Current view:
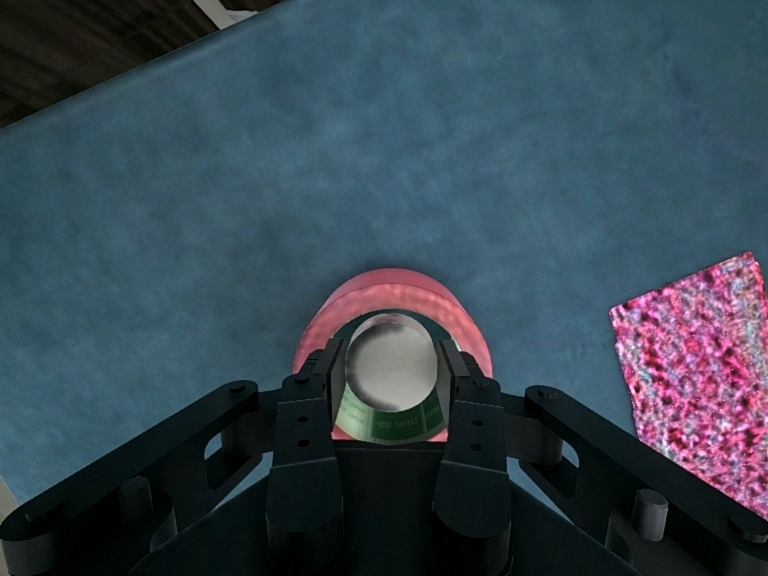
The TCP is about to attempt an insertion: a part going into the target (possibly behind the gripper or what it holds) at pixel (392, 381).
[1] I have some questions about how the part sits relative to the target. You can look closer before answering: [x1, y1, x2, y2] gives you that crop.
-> [180, 176, 580, 576]
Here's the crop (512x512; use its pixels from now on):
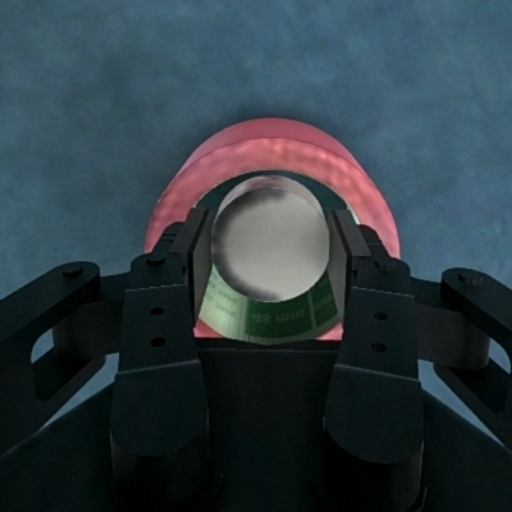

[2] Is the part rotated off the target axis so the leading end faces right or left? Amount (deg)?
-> 0°

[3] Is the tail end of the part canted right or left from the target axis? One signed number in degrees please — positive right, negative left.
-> 0

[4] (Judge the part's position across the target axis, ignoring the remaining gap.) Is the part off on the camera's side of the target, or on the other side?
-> the camera's side

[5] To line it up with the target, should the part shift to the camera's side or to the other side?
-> the other side
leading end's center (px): (270, 227)
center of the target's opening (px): (271, 263)
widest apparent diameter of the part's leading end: 109 px
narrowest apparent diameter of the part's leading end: 103 px
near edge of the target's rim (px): (271, 168)
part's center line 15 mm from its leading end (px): (270, 243)
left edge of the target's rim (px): (174, 262)
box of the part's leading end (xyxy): [215, 174, 325, 278]
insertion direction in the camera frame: [0.02, -0.20, 0.98]
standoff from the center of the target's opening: 4.9 mm
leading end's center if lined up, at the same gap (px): (271, 269)
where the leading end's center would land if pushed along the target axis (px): (270, 222)
